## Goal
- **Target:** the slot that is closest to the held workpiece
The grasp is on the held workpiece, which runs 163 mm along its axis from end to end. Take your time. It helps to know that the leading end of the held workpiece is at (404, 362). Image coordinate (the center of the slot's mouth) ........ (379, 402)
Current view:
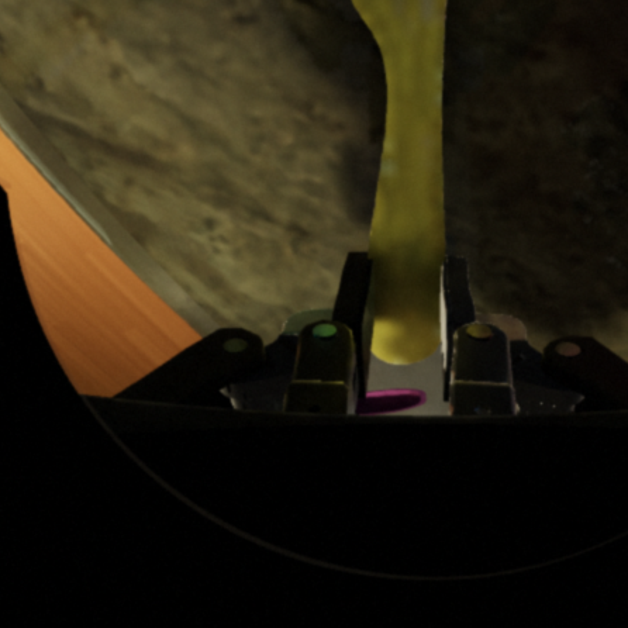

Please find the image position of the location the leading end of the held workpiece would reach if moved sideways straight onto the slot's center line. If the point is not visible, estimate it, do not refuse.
(365, 346)
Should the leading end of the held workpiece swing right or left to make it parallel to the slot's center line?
right
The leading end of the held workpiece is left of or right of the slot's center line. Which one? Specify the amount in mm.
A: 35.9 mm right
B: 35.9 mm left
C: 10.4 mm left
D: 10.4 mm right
D
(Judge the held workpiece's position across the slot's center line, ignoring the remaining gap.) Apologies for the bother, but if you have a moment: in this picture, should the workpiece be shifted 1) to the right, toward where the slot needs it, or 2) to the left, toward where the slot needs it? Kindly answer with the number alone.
2
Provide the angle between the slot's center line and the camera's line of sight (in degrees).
37.1°
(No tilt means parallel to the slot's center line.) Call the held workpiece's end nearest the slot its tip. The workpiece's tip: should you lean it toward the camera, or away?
away
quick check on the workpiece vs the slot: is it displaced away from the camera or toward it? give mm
toward the camera, 9.6 mm
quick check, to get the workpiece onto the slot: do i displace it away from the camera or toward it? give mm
away from the camera, 9.6 mm
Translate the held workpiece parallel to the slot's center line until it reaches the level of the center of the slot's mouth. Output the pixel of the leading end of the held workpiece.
(415, 418)
